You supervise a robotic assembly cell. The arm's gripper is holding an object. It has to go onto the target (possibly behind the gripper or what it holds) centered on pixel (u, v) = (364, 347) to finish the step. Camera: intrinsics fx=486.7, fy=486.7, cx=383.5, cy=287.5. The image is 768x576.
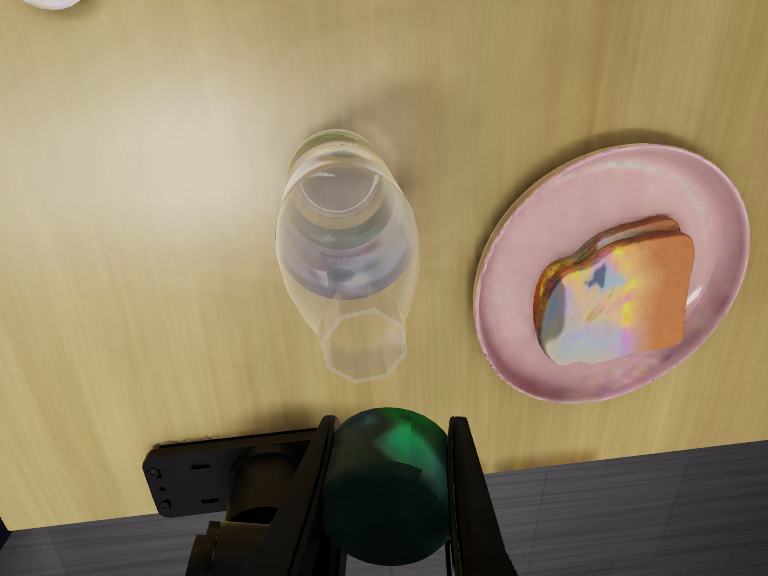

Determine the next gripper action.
Swing the object's back end 11° right and 4° away from the camera, pivoting on its leading end. Shift the object 1.9 mm left and 17.5 mm towards the camera. Then push it straight on.
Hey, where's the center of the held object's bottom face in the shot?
(390, 459)
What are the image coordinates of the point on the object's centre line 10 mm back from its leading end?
(388, 491)
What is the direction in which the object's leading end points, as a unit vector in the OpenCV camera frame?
[0.07, -0.39, 0.92]
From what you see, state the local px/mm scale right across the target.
3.6
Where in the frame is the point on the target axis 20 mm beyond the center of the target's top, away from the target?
(371, 391)
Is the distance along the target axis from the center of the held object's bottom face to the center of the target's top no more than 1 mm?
no
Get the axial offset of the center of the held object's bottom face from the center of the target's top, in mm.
25.5
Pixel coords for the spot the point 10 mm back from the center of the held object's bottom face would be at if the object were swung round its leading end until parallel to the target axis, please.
(396, 492)
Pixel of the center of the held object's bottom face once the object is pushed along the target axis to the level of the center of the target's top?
(379, 395)
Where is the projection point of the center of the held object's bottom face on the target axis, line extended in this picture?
(373, 406)
